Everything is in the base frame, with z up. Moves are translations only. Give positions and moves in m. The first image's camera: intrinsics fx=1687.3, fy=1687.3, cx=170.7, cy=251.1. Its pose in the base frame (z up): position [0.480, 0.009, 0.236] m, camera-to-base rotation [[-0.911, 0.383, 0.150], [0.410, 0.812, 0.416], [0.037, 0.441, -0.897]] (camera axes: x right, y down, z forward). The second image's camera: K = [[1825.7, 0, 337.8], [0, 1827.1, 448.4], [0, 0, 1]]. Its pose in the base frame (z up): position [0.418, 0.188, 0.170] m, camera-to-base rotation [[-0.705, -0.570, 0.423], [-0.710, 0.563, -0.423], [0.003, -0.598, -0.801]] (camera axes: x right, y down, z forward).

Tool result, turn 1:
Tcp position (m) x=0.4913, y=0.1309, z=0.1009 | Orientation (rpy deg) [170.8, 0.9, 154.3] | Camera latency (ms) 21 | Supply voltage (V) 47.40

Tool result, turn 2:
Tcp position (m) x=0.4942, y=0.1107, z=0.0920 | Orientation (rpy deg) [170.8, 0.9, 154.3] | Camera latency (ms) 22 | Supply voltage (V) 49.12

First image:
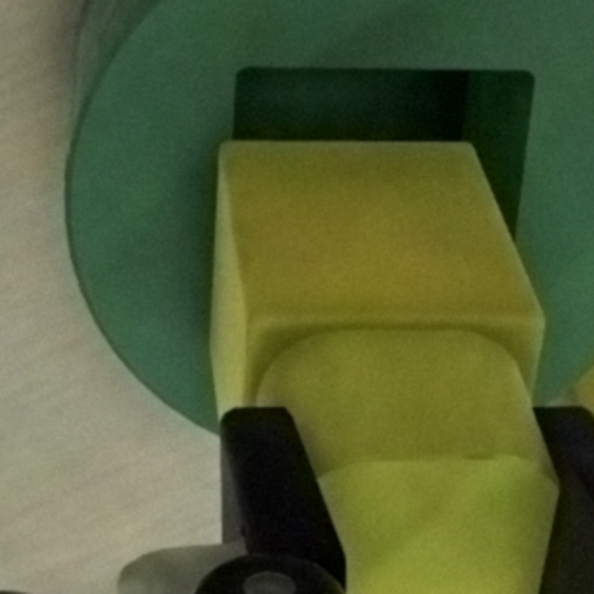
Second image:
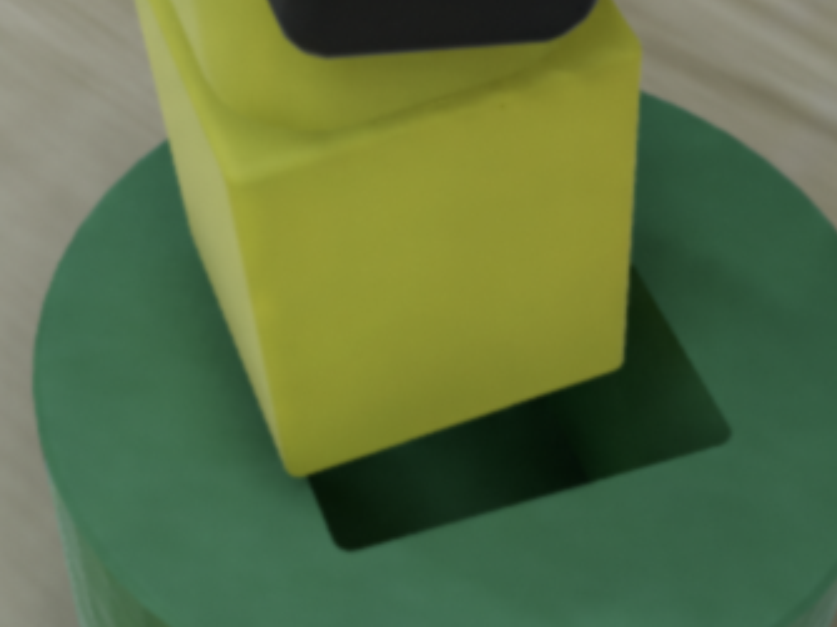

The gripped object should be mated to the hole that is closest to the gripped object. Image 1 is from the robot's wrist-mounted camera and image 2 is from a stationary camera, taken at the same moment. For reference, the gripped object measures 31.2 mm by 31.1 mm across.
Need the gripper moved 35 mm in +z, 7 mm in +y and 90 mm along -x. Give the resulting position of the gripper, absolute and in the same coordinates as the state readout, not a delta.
x=0.4042, y=0.1177, z=0.1270
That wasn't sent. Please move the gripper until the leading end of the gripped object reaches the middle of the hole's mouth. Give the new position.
x=0.4878, y=0.1086, z=0.0892
